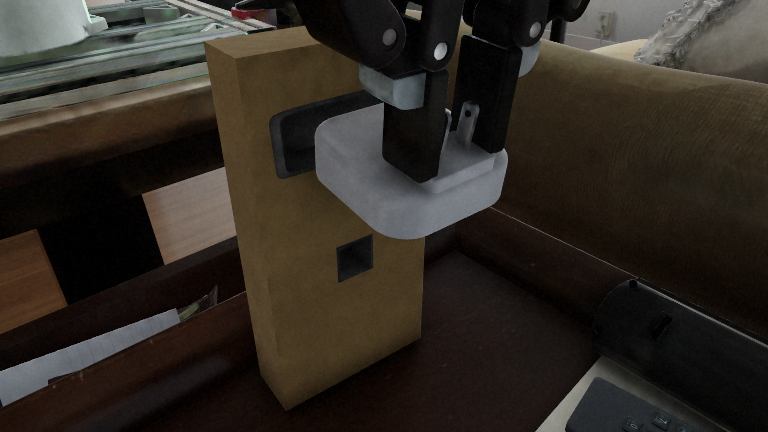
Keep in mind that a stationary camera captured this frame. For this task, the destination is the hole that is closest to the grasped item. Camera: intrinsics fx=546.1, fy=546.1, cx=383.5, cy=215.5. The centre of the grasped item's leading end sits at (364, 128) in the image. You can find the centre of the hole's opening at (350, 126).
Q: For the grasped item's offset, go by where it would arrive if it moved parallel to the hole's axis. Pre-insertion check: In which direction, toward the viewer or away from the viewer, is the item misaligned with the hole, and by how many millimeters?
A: Toward the viewer, 1.8 mm
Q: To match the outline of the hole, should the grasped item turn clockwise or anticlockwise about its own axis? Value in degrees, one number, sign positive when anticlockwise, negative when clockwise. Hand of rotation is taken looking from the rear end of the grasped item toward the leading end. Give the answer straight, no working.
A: 0
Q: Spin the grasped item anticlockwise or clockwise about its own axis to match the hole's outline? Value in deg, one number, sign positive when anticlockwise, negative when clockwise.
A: 0
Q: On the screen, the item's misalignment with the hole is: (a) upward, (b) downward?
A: (a) upward
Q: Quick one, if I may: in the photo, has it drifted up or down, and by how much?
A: Up, 1.9 mm
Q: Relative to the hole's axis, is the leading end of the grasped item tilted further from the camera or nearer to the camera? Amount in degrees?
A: Nearer, 5 deg
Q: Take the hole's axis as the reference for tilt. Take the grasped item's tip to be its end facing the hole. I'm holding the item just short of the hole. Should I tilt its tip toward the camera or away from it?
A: Away from the camera.
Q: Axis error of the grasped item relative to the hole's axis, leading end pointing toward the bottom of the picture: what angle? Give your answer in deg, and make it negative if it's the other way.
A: -4
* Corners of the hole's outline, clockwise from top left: (278, 113), (410, 82), (409, 137), (285, 174)
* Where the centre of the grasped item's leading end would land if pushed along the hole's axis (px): (349, 120)
